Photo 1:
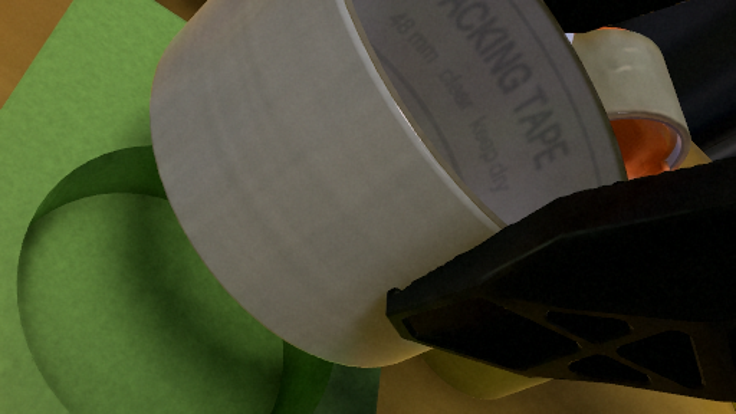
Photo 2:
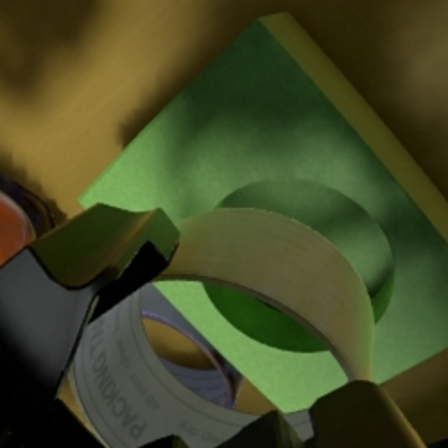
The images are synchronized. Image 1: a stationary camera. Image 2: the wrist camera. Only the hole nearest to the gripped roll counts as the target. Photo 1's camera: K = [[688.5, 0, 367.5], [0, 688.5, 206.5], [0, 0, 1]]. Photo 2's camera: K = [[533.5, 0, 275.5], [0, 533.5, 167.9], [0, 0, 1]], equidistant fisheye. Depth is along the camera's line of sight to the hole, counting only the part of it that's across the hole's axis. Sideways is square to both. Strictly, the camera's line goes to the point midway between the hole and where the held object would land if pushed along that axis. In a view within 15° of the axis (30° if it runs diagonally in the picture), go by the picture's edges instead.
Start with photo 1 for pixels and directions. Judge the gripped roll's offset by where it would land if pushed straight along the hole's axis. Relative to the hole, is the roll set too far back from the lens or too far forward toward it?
Too far back from the lens, 8.5 mm.

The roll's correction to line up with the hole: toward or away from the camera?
Toward

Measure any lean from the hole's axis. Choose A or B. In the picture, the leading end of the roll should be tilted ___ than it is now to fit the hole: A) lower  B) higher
A

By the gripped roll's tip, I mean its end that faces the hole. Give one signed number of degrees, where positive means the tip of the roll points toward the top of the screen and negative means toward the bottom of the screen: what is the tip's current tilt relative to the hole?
3

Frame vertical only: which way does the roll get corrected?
Toward the bottom

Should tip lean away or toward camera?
away

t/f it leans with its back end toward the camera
false
